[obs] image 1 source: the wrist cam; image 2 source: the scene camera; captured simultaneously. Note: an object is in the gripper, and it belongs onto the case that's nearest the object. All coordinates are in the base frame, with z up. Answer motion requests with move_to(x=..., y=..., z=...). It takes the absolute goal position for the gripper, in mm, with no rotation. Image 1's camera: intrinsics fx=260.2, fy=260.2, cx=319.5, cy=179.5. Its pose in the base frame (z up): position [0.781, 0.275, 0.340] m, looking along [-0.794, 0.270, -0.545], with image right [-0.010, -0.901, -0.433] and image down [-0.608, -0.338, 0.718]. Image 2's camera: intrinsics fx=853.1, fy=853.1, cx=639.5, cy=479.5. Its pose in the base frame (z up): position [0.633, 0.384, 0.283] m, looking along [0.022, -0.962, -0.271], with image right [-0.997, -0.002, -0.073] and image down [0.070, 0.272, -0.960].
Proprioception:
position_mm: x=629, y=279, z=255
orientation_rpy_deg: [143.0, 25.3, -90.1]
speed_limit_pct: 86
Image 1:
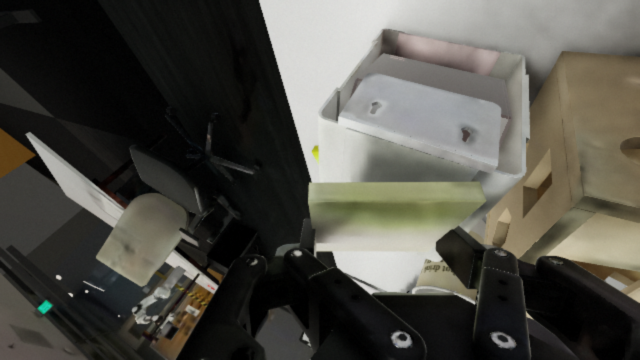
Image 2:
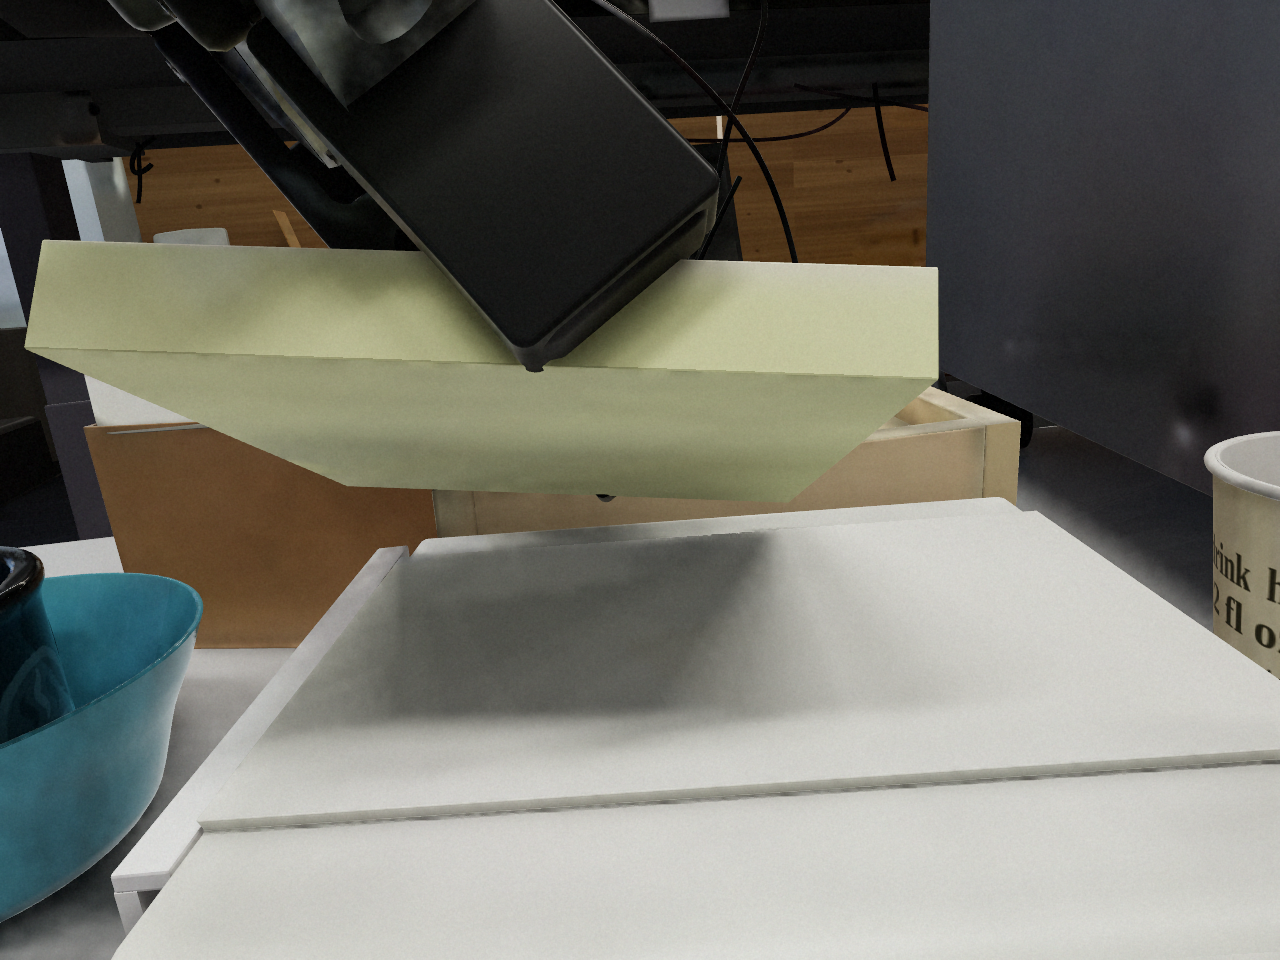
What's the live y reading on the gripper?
279

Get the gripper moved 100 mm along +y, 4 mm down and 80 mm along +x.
move_to(x=709, y=379, z=251)

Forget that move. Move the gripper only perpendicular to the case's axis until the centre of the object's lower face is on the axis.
move_to(x=607, y=274, z=255)
